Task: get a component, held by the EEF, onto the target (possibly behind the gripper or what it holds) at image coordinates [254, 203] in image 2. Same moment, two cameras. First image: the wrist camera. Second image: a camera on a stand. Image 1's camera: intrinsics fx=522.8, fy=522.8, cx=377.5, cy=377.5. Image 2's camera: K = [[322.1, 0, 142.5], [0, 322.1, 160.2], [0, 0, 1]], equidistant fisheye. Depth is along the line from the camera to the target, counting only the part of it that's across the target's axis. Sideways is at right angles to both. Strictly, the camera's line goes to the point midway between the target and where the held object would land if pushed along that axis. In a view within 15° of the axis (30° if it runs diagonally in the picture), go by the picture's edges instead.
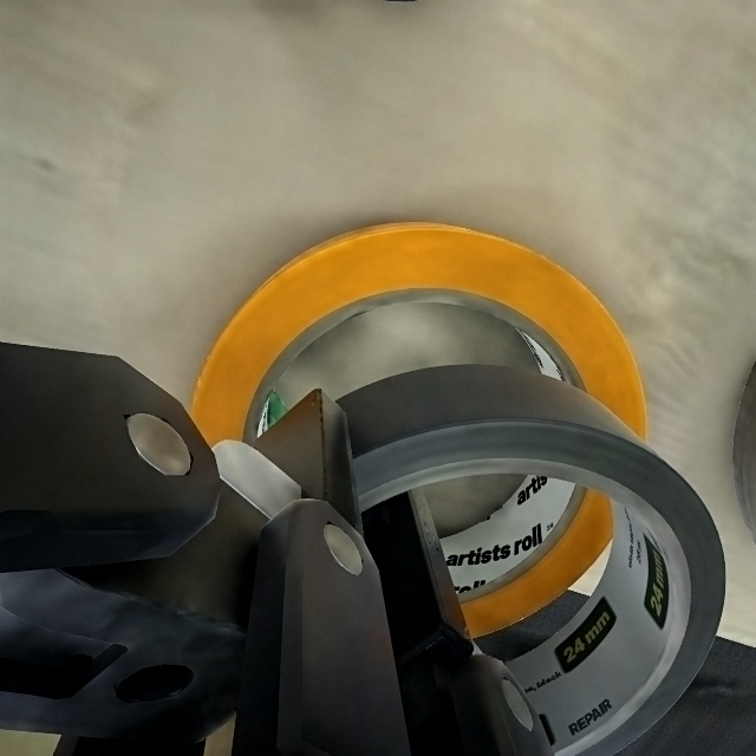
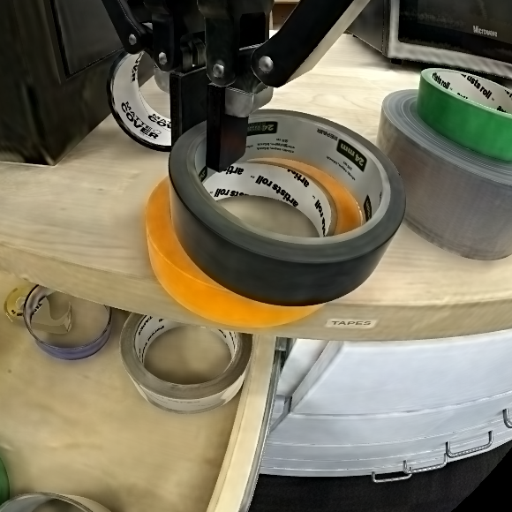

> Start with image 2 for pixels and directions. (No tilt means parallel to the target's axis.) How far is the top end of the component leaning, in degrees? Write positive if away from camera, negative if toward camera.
-3°
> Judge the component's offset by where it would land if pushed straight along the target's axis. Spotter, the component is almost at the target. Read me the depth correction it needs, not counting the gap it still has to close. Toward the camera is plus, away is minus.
-14 mm
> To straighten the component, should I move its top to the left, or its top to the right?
Top to the left
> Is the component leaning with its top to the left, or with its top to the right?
Top to the right
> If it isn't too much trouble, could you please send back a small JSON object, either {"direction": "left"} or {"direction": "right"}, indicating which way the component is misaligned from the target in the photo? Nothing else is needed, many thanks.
{"direction": "right"}
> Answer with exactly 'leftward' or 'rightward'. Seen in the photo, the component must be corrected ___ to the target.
leftward
